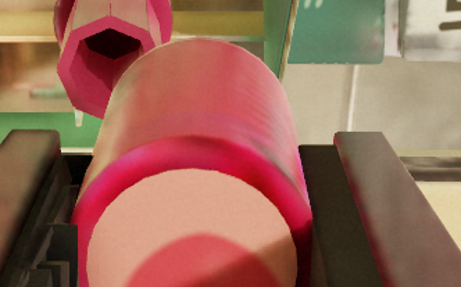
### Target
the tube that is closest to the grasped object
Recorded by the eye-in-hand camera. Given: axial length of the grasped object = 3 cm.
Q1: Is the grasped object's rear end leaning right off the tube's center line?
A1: no

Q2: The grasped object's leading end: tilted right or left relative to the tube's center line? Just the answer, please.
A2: right

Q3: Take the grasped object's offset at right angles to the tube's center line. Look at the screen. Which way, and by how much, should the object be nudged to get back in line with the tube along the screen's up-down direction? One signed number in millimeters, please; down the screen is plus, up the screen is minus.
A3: +2.9 mm

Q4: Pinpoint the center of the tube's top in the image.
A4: [111, 70]

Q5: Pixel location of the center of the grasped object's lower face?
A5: [199, 131]

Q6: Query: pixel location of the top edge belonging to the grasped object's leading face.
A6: [198, 35]

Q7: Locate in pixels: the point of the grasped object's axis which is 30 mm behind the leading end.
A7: [191, 268]

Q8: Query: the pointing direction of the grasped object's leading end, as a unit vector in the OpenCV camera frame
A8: [0.01, -0.47, 0.88]

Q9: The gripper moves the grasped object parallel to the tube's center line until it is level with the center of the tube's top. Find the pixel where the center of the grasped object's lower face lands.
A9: [181, 44]

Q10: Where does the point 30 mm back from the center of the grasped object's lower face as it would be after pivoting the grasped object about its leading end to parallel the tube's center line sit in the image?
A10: [227, 266]
